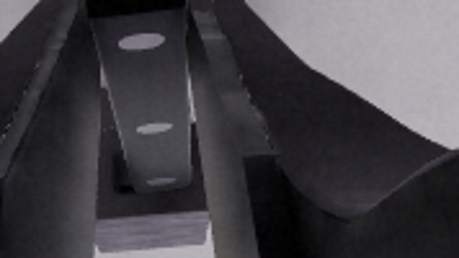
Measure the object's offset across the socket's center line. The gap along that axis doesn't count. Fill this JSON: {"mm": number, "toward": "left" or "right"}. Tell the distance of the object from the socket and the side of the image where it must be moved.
{"mm": 3, "toward": "left"}
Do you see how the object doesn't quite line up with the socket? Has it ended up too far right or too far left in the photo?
It's ended up too far right.
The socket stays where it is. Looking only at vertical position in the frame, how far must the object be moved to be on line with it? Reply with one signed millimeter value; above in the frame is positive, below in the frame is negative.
+2 mm
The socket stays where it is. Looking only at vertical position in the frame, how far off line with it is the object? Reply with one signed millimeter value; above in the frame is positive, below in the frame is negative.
-2 mm
